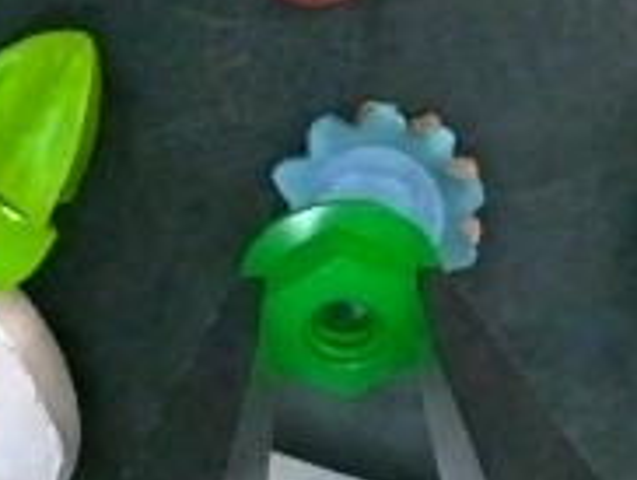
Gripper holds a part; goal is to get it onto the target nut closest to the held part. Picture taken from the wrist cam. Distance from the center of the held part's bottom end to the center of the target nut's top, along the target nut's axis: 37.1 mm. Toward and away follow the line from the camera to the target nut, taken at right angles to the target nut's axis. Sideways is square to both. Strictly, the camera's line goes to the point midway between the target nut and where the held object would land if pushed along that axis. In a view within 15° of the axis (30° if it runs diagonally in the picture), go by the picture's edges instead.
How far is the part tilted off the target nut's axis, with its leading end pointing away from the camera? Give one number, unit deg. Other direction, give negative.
-10

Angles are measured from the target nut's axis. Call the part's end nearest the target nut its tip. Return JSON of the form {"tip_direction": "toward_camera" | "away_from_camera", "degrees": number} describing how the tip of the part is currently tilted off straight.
{"tip_direction": "toward_camera", "degrees": 10}

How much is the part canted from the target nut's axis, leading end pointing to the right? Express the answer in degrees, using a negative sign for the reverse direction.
-16

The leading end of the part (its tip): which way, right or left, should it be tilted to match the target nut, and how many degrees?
Right, 16°
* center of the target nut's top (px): (367, 227)
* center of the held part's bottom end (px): (342, 287)
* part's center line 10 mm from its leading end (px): (344, 325)
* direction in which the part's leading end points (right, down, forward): [-0.03, -0.44, 0.90]
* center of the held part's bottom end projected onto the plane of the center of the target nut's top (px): (368, 230)
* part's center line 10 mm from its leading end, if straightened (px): (331, 310)
